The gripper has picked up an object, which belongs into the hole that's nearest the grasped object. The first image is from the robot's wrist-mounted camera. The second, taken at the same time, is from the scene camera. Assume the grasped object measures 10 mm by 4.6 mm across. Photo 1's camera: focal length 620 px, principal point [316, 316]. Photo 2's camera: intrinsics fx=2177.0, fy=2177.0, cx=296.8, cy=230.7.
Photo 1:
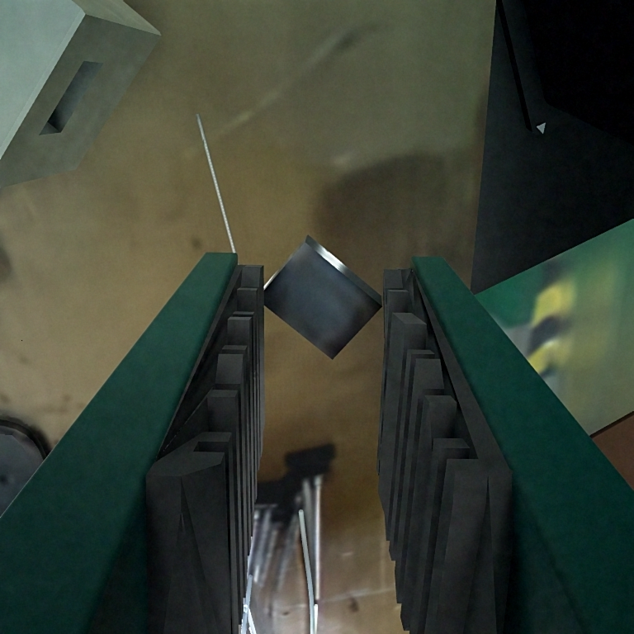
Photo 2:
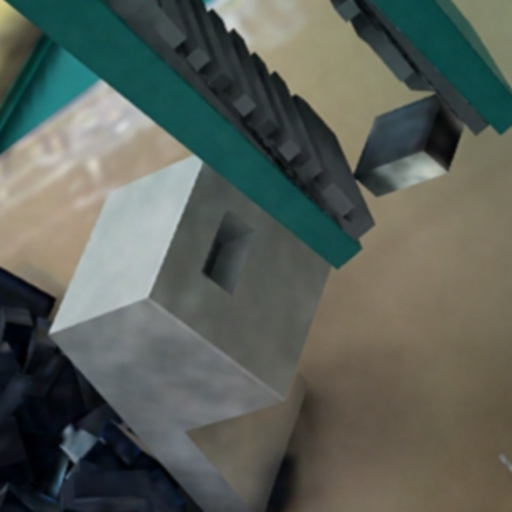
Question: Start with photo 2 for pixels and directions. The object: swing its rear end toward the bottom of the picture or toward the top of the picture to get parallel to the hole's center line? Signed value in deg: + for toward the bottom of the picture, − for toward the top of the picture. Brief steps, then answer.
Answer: Leading end at [376, 157]
10 mm back along its center line: [430, 137]
If it were straight, that would be at [429, 135]
The difference has a component of 1.5 px toward the bottom of the picture
At about 7.94 px/mm, that's 1.5 / 7.94 = 0.2 mm
Its rear end leans asin(0.2 / 10) = 1° that way, so its leading end points toward the top of the picture
=> -1

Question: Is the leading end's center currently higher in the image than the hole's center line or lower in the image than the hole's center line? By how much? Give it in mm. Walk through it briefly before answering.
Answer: Leading end at [376, 157], hole at [229, 251]
Gap along the axis ≈ 35.0 mm
Pushed straight in, it lands at [208, 224]
Its miss has a component of 33.3 px toward the top of the picture
Scale that way ≈ 7.09 px/mm
Offset = 33.3 / 7.09 = 4.7 mm
=> Higher, 4.7 mm

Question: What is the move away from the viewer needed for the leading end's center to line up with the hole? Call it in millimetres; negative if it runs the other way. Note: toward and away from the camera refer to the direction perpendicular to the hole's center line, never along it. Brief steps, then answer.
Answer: Photo 2: leading end at [376, 157], hole at [229, 251]
Photo 1: leading end at [282, 266], hole at [71, 98]
Let g be the gap along the axis, d the offset away from photo 2's camera, and s the offset downward in photo 2
s ≈ -4.7 mm
In photo 2 it looks 22.1 mm out along the axis: 0.67 g + 0.74 d + 0.01 s = 22.1
In photo 1 it looks 0.0 mm across the axis (down is positive): -0.93 d + 0.38 s = 0.0
Solving: g = 35.2 mm, d = -1.9 mm
=> 1.9

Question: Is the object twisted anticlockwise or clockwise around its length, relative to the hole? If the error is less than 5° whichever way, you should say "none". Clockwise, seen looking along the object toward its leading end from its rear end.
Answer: none

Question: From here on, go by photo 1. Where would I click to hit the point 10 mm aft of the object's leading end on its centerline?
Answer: [340, 313]

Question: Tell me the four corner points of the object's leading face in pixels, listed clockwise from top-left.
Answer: [307, 234], [304, 242], [256, 299], [261, 288]

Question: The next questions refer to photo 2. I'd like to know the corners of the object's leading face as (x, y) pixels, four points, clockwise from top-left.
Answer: [375, 116], [399, 137], [376, 197], [352, 176]

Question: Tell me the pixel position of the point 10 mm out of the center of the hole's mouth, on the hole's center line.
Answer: [274, 234]

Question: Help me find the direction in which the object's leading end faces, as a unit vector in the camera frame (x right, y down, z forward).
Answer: [-0.66, 0.23, 0.72]

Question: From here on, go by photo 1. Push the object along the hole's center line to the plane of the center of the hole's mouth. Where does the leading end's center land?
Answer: [59, 88]

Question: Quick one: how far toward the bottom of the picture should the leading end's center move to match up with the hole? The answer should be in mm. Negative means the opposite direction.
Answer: 0.0
